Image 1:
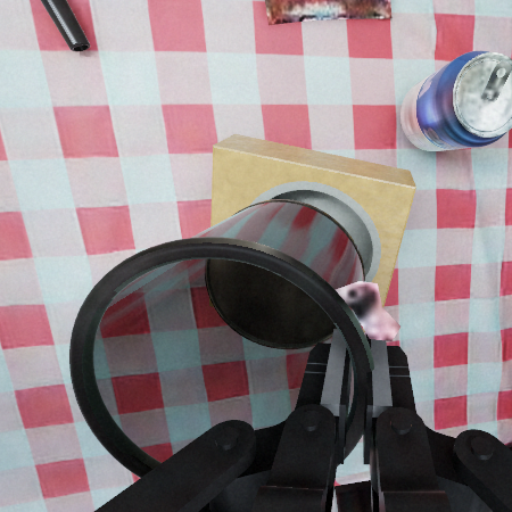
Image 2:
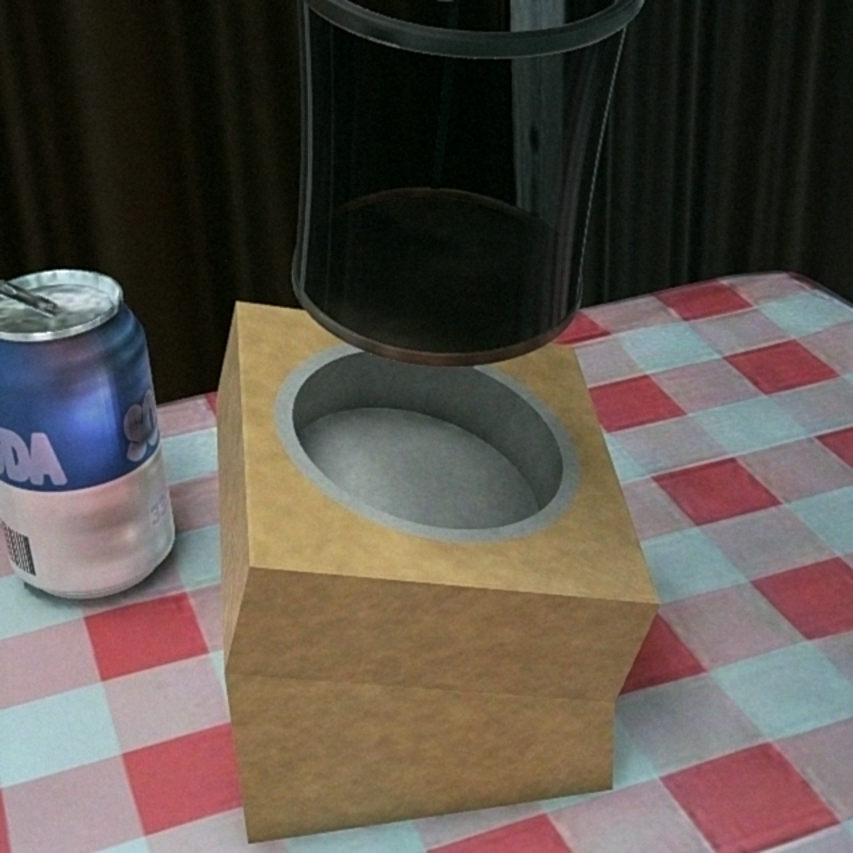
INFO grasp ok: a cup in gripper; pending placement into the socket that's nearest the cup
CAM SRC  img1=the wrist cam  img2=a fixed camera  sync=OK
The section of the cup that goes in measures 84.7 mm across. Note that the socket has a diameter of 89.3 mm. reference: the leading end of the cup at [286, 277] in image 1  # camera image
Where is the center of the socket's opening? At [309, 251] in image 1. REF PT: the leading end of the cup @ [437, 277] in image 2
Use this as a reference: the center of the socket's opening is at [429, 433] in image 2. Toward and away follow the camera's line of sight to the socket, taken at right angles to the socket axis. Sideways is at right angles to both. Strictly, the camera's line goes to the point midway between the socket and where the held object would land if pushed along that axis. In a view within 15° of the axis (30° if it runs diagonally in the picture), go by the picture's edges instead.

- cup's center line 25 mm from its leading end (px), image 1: [275, 295]
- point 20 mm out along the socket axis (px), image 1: [304, 265]
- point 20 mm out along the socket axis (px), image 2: [445, 384]
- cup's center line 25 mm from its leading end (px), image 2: [444, 203]
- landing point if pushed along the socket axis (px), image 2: [389, 439]
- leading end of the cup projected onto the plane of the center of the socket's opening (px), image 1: [303, 232]
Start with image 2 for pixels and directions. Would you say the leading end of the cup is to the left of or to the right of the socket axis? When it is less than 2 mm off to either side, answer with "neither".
left
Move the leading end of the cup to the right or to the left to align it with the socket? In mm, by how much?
11.5 mm right
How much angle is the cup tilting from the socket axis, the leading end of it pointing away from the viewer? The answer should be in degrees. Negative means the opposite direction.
5
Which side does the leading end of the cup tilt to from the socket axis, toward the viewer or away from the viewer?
away
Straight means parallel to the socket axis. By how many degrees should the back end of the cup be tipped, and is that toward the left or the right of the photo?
9°, toward the right.
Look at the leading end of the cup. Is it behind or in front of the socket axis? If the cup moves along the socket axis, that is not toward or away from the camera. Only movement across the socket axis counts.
in front
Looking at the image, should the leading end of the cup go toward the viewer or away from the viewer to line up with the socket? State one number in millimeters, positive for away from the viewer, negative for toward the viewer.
9.2
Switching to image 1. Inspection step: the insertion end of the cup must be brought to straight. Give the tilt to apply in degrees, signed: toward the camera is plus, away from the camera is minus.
10°
